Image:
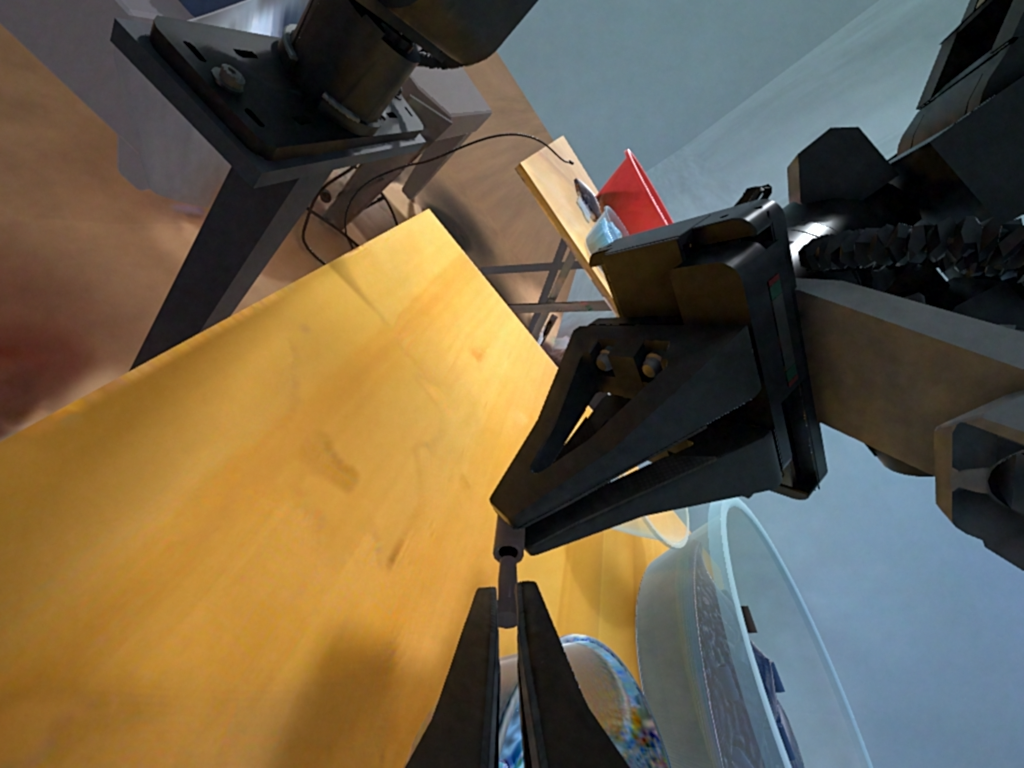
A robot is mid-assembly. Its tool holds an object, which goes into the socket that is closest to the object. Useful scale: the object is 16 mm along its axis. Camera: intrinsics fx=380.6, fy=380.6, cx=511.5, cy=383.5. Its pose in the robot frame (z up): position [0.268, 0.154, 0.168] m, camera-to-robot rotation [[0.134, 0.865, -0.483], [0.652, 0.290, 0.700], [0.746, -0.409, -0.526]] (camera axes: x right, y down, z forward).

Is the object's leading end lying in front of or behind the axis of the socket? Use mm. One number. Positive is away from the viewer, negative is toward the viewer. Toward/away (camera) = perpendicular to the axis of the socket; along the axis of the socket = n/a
1.5

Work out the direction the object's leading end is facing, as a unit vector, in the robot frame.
[-0.81, 0.51, -0.29]

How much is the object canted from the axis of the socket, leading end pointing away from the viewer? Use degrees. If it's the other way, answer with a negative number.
-2

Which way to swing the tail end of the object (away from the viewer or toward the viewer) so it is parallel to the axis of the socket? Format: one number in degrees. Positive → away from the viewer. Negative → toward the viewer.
-2

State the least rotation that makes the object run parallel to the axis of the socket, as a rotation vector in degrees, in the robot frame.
[2, 1, -4]

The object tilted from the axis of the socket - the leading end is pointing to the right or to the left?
left

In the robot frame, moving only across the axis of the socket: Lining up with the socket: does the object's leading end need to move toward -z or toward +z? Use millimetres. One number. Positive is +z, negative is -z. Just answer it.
0.9

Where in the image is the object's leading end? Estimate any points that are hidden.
(508, 561)

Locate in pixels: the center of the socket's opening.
(508, 554)

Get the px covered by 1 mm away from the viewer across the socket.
2.7

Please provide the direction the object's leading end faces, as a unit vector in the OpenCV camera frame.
[0.01, -0.44, 0.90]

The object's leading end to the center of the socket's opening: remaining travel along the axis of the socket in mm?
1.1 mm

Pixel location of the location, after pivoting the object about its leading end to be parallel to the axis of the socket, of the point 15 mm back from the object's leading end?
(502, 614)

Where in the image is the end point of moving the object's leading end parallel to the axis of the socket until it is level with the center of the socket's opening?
(508, 558)
